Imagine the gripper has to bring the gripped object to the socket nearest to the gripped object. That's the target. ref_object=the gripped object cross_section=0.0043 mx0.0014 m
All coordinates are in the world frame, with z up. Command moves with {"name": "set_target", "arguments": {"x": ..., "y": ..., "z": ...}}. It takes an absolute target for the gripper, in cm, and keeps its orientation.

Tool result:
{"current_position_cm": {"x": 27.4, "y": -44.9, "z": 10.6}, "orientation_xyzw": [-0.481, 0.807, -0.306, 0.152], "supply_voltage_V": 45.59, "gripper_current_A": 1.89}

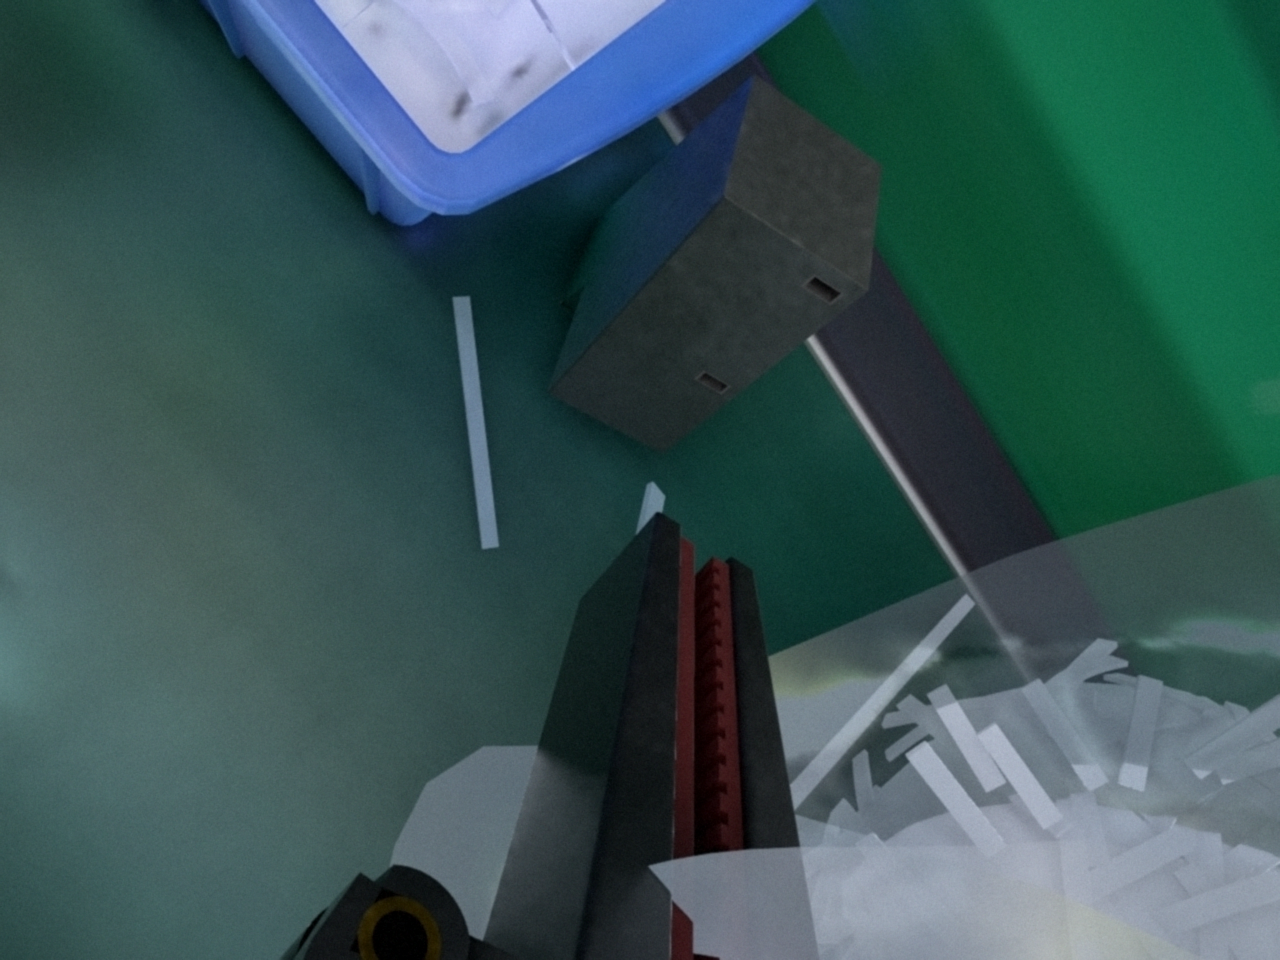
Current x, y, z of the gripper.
{"x": 27.4, "y": -44.9, "z": 10.6}
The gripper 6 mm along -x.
{"name": "set_target", "arguments": {"x": 26.8, "y": -44.9, "z": 10.6}}
